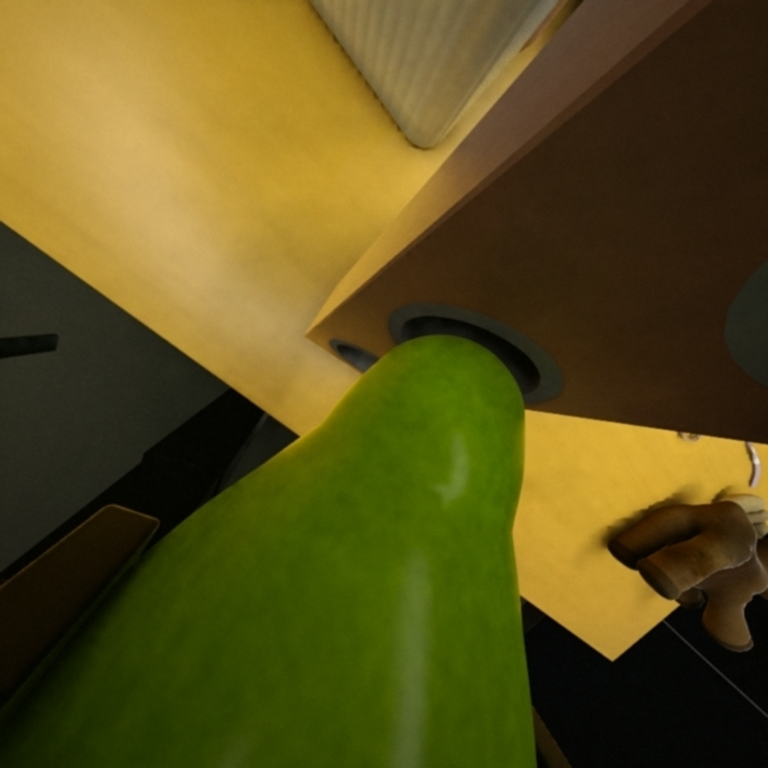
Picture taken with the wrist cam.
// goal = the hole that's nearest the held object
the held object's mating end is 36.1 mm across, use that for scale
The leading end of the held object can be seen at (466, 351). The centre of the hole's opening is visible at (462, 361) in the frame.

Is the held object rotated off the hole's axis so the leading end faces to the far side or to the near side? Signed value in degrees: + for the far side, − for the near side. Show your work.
If it were straight, the held object would be seen about 64° from end-on
It's seen about 64° from end-on
Its back end leans 64 - 64 = 0°
Answer: 0
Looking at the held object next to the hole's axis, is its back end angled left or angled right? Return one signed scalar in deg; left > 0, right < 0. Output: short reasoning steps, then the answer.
Leading end at (466, 351)
50 mm back along its center line: (349, 591)
If it were straight, that would be at (347, 590)
The difference has a component of 1.9 px right
At about 6.0 px/mm, that's 1.9 / 6.0 = 0.3 mm
Its back end leans asin(0.3 / 50) = 0° that way
Answer: 0
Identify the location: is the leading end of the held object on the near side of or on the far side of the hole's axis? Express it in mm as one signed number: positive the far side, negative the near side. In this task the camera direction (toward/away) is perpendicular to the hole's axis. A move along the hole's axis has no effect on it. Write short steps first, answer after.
Leading end at (466, 351), hole at (462, 361)
Gap along the axis ≈ 3.3 mm
Pushed straight in, it lands at (473, 338)
Its miss has a component of 25.1 px to the near side
Scale that way ≈ 1.87 px/mm
Offset = 25.1 / 1.87 = 13.4 mm
Answer: -13.4
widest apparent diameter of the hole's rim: 148 px
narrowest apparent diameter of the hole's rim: 61 px
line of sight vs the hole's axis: 67°
